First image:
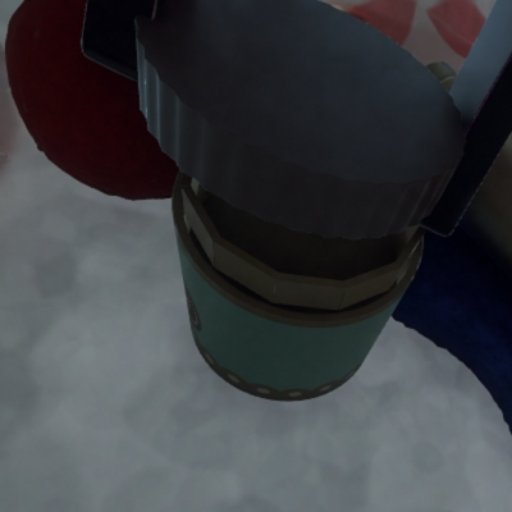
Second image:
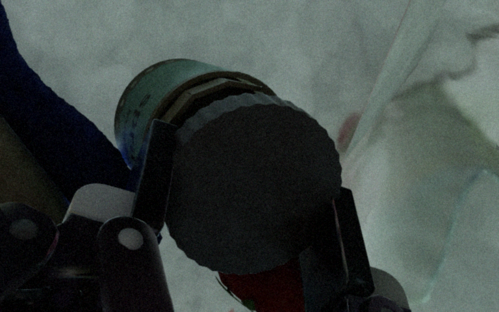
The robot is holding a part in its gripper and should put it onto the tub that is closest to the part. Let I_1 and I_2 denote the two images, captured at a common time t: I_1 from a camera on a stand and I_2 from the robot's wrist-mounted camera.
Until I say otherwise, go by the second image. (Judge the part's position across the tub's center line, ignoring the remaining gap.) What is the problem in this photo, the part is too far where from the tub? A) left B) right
B
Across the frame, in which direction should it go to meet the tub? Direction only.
left
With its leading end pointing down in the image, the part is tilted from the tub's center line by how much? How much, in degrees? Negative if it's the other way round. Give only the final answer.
-8
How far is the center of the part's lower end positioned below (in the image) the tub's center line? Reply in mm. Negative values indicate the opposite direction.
+4.8
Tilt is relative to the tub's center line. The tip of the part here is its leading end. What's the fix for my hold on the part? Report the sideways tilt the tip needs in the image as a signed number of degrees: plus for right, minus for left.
-7°
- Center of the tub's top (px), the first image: (314, 184)
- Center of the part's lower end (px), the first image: (307, 131)
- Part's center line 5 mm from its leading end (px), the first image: (314, 102)
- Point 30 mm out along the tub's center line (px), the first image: (350, 3)
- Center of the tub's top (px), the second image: (232, 156)
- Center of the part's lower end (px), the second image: (245, 178)
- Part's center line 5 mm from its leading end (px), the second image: (251, 186)
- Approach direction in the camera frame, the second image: [-0.41, -0.23, 0.88]
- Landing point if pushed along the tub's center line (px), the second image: (235, 172)
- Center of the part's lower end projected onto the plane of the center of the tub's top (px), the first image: (302, 162)
